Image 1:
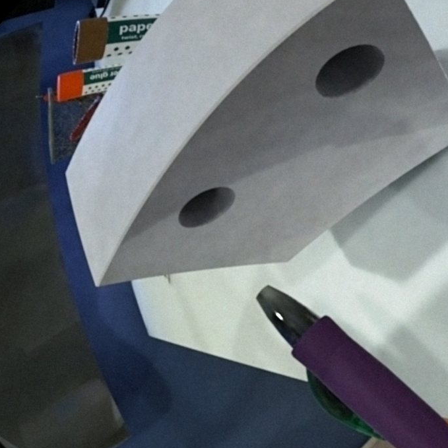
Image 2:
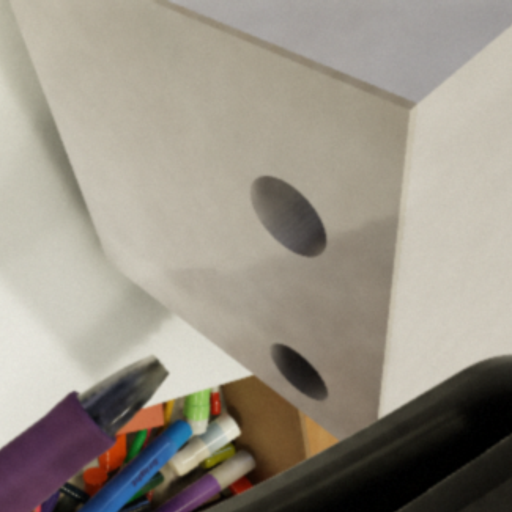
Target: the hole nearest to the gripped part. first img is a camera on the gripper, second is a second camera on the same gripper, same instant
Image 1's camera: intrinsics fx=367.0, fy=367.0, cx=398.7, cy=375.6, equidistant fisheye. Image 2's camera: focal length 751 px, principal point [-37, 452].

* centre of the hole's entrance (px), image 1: [207, 208]
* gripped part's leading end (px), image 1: [262, 292]
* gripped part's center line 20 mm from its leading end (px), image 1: [328, 353]
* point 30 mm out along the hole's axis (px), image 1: [257, 306]
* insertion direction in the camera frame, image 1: [-0.50, -0.86, -0.11]
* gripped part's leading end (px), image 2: [161, 362]
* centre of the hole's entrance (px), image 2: [287, 217]
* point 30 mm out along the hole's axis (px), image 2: [140, 340]
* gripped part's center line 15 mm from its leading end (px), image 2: [90, 420]
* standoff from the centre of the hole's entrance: 29.0 mm
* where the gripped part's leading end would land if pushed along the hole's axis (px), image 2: [300, 247]
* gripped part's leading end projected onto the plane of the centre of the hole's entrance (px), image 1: [211, 193]

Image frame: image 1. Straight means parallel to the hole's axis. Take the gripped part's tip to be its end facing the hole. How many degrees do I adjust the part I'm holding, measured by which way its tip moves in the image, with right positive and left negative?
17.0°

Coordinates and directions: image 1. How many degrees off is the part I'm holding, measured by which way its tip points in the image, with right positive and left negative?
-17.0°

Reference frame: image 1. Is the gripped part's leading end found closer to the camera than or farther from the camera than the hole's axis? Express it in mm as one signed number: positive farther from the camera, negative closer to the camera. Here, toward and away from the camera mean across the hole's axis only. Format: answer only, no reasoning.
-5.3

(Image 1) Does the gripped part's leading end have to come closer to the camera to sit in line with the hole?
no
